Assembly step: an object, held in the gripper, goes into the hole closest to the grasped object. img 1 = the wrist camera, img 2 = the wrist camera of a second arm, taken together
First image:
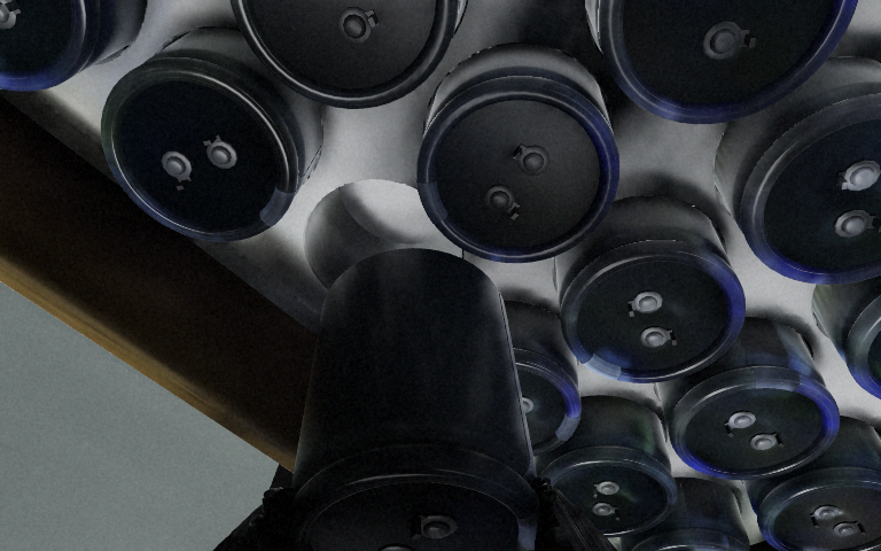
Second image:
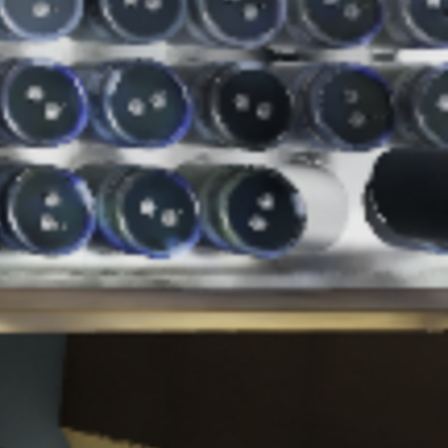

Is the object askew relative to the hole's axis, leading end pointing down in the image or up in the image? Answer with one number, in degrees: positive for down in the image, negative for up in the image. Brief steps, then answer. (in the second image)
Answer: Leading end at [405, 193]
10 mm back along its center line: [443, 195]
If it were straight, that would be at [441, 197]
The difference has a component of 2.5 px up in the image
At about 2.53 px/mm, that's 2.5 / 2.53 = 1.0 mm
Its rear end leans asin(1.0 / 10) = 6° that way, so its leading end points down in the image
=> 6
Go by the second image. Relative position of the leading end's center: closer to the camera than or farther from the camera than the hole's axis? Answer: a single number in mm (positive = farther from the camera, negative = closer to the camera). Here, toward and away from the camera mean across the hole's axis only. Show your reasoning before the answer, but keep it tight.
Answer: The second image: leading end at [405, 193], hole at [305, 205]
The first image: leading end at [414, 319], hole at [382, 252]
Let g be the gap along the axis, d the offset away from the second image's camera, and s the offset downward in the second image
s ≈ -9.9 mm
In the second image it looks 24.7 mm out along the axis: 0.81 g + 0.59 d + 0.01 s = 24.7
In the first image it looks 10.5 mm across the axis (right is positive): 0.83 d - 0.56 s = 10.5
Solving: g = 26.3 mm, d = 6.0 mm
=> 6.0
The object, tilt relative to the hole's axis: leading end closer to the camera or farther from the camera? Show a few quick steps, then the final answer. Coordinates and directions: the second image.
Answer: If it were straight, the object would be seen about 56° from end-on
It's seen about 62° from end-on
Its rear end leans 62 - 56 = 6° farther from the camera, so its leading end points closer to the camera
=> Closer
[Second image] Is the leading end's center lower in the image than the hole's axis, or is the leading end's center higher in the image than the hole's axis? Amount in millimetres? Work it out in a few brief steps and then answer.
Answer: Leading end at [405, 193], hole at [305, 205]
Gap along the axis ≈ 26.3 mm
Pushed straight in, it lands at [319, 184]
Its miss has a component of 22.9 px up in the image
Scale that way ≈ 2.31 px/mm
Offset = 22.9 / 2.31 = 9.9 mm
=> 9.9 mm higher
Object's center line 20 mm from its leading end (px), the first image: [414, 391]
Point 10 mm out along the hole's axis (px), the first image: [375, 275]
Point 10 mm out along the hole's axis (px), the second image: [336, 209]
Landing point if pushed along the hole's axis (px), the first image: [429, 250]
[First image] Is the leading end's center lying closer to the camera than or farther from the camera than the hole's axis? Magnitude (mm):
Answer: 4.2 mm closer
